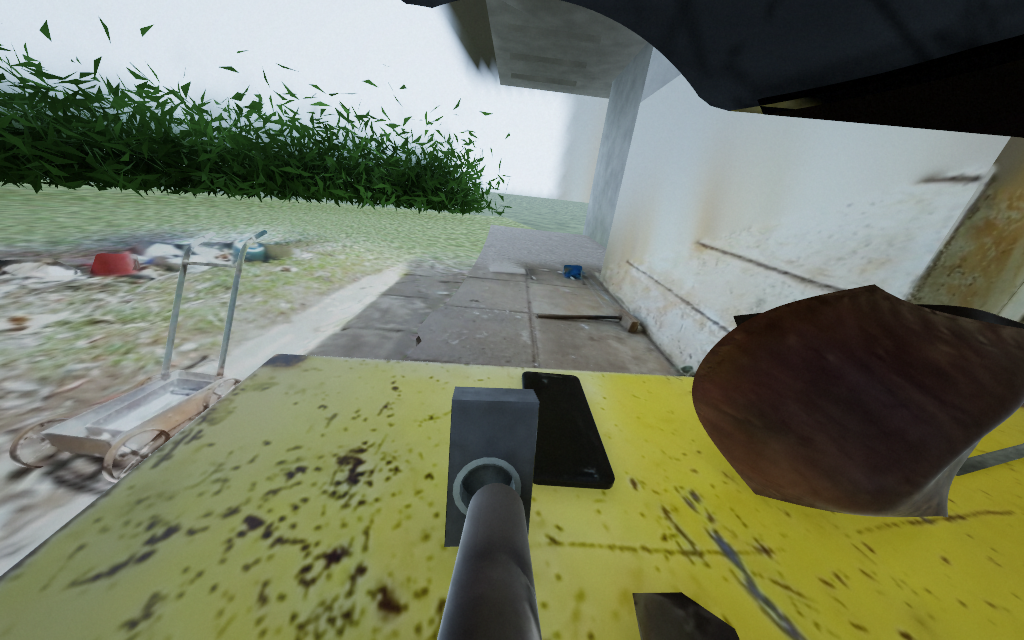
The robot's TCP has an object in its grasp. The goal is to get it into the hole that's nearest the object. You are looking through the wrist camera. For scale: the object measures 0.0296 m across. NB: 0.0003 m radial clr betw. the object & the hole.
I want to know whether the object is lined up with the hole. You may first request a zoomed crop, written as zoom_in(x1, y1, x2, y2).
zoom_in(390, 390, 640, 640)
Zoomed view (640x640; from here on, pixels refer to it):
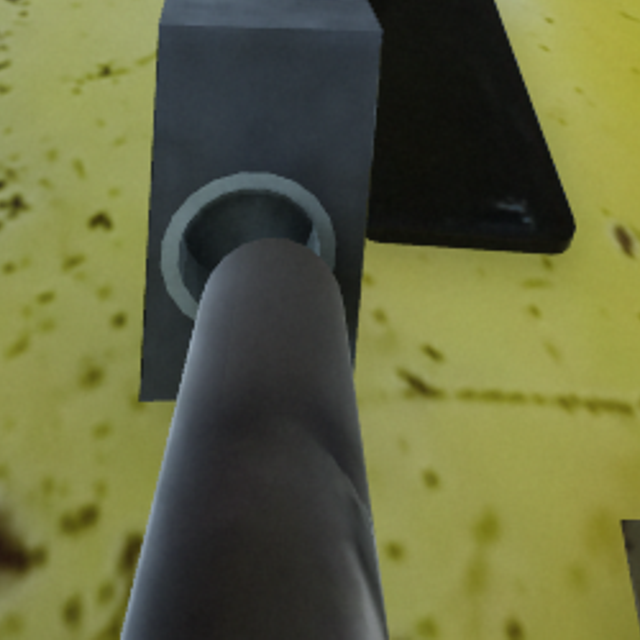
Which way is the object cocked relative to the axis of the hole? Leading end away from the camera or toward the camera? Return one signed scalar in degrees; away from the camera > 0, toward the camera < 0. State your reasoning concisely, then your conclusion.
Leading end at [271, 314]
50 mm back along its center line: [263, 488]
If it were straight, that would be at [289, 570]
The difference has a component of 74.7 px toward the camera
At about 6.16 px/mm, that's 74.7 / 6.16 = 12.1 mm
Its back end leans asin(12.1 / 50) = 14° that way, so its leading end points away from the camera
Answer: 14
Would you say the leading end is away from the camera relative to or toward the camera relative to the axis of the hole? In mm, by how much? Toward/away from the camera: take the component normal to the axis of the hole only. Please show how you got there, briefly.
Leading end at [271, 314], hole at [249, 254]
Gap along the axis ≈ 7.7 mm
Pushed straight in, it lands at [269, 287]
Its miss has a component of 35.1 px away from the camera
Scale that way ≈ 4.28 px/mm
Offset = 35.1 / 4.28 = 8.2 mm
Answer: 8.2 mm away
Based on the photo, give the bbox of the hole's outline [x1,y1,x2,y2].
[177, 188, 319, 319]
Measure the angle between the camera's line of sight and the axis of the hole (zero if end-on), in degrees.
36
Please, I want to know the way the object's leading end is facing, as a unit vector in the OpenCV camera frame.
[-0.03, 0.13, 0.99]
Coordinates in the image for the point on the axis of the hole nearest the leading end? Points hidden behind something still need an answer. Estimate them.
[250, 279]
